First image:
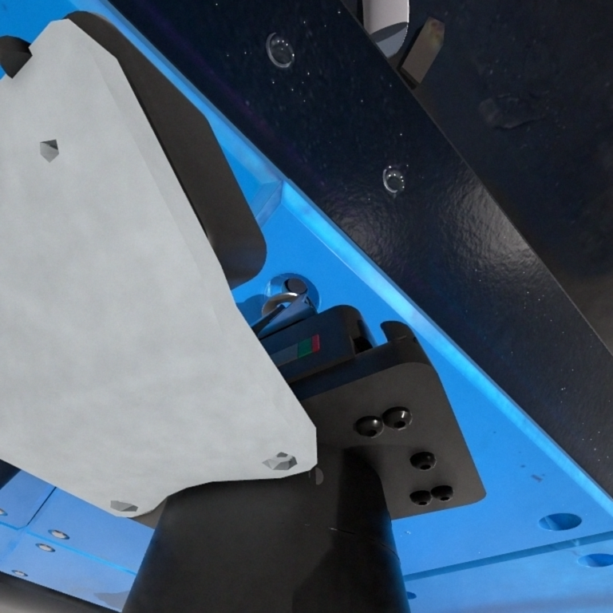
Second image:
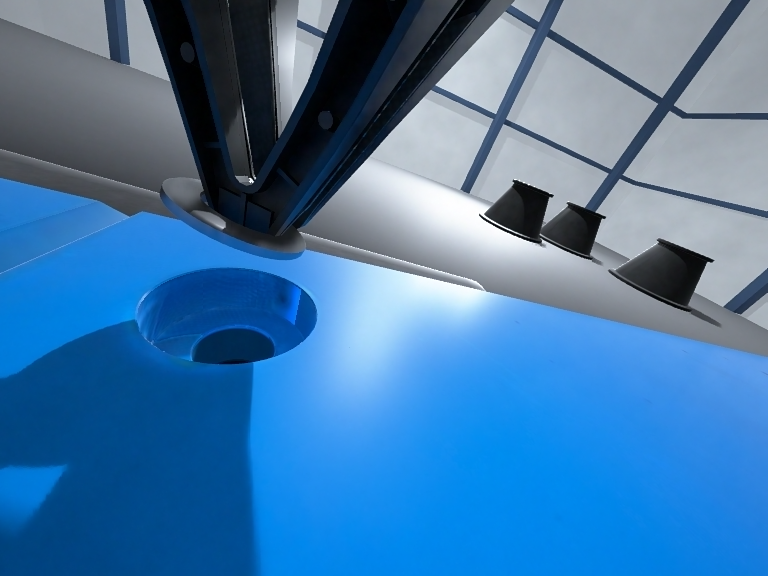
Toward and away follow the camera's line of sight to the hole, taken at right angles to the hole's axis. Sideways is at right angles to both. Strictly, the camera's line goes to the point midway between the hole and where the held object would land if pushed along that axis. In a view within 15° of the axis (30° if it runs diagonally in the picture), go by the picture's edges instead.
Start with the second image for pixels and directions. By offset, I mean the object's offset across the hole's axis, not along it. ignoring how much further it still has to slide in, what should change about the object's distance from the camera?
make it closer
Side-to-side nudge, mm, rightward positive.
0.9 mm
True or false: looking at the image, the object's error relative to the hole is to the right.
False
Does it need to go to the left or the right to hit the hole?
right
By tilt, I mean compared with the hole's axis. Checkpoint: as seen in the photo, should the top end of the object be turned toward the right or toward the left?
left
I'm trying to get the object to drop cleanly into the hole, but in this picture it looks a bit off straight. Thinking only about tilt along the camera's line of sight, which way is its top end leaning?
Away from the camera
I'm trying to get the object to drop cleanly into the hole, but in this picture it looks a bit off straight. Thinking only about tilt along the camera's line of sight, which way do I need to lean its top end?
Toward the camera
